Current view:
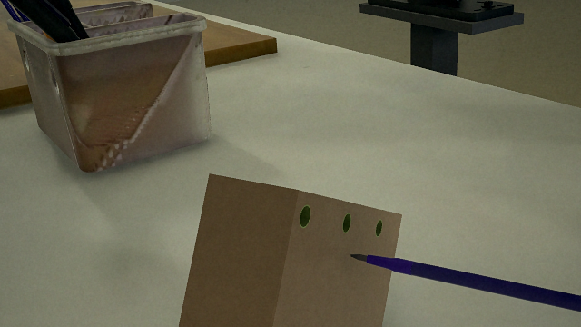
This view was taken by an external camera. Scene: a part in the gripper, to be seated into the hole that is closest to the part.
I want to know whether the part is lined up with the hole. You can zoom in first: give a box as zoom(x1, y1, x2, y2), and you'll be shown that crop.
zoom(300, 177, 450, 327)
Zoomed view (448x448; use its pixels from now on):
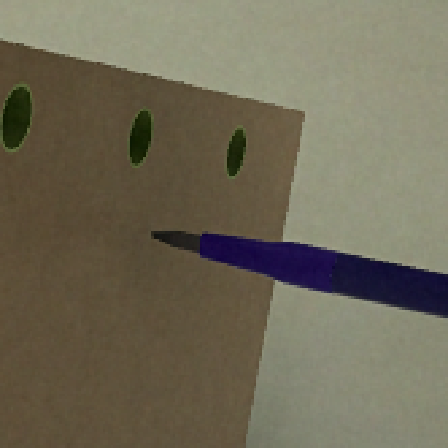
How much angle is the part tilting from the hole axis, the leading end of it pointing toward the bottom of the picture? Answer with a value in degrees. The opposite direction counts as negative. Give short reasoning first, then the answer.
Leading end at (152, 234)
20 mm back along its center line: (343, 274)
If it were straight, that would be at (342, 277)
The difference has a component of 3.2 px toward the top of the picture
At about 10.5 px/mm, that's 3.2 / 10.5 = 0.3 mm
Its rear end leans asin(0.3 / 20) = 1° that way, so its leading end points toward the bottom of the picture
Final answer: 1
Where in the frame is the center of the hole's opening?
(140, 137)
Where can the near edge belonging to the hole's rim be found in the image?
(130, 134)
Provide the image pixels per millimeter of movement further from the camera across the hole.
3.8
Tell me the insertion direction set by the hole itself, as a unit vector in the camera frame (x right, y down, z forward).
[-0.87, -0.14, 0.48]
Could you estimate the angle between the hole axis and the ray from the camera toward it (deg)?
67
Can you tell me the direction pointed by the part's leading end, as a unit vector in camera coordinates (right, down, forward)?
[-0.87, -0.13, 0.47]
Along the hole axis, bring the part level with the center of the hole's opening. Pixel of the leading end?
(123, 227)
